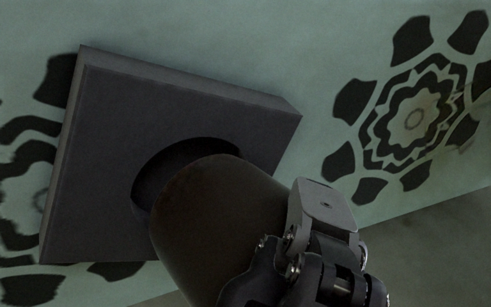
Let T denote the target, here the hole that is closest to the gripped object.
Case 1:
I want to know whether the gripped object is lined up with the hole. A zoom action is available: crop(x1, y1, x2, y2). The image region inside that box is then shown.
crop(70, 87, 290, 307)
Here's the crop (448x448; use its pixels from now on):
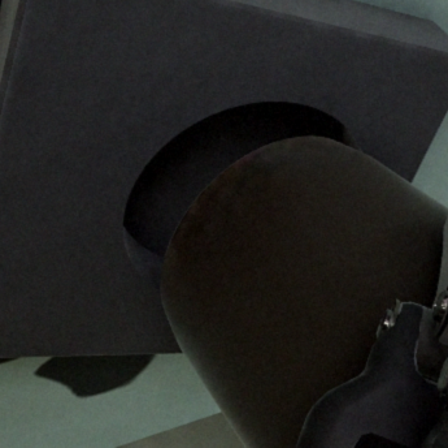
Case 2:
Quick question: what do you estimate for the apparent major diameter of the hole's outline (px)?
255 px
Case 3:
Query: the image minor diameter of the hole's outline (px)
187 px
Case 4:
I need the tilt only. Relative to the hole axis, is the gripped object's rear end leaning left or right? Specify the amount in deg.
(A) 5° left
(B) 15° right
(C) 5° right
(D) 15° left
B
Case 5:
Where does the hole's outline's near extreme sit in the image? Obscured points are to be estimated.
(207, 117)
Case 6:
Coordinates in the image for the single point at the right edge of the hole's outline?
(363, 155)
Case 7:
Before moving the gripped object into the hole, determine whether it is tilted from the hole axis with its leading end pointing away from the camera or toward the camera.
toward
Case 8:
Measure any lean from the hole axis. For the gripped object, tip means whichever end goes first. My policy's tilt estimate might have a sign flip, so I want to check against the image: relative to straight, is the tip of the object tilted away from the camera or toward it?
The tip is tilted toward the camera.
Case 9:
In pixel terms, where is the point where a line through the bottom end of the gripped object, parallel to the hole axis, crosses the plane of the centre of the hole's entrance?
(252, 209)
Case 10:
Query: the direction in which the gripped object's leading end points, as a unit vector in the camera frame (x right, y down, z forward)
[-0.63, -0.47, 0.62]
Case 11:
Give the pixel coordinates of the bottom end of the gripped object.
(267, 239)
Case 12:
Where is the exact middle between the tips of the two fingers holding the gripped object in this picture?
(434, 343)
